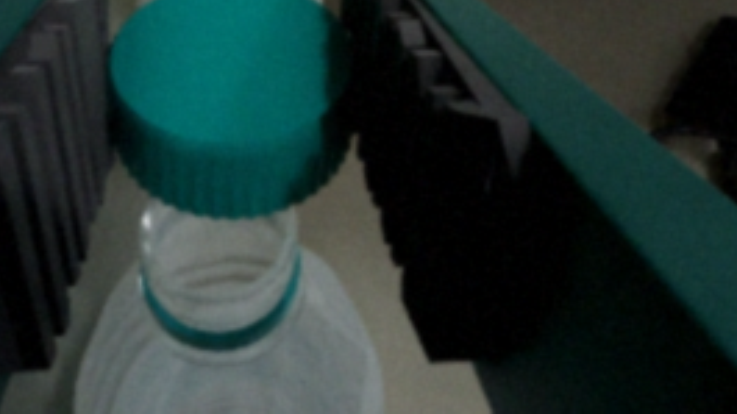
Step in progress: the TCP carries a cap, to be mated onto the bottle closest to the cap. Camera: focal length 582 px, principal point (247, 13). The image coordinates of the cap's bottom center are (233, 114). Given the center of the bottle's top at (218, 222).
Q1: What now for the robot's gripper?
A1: Shift the cap 3 mm to the left and 5 mm away from the viewer. Then push it straight on.
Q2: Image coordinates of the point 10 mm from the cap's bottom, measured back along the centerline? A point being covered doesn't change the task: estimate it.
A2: (232, 59)
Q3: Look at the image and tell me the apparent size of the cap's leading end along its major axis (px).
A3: 240 px
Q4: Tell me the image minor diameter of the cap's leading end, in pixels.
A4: 183 px
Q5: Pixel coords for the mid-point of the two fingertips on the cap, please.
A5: (229, 23)
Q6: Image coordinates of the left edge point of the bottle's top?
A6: (137, 228)
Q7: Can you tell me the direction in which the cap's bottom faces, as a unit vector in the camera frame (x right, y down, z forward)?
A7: [0.00, 0.78, 0.62]
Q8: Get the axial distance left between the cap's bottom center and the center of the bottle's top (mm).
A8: 33 mm
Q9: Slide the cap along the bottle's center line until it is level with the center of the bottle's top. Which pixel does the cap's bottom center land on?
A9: (239, 249)
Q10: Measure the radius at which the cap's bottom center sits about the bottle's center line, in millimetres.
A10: 6 mm
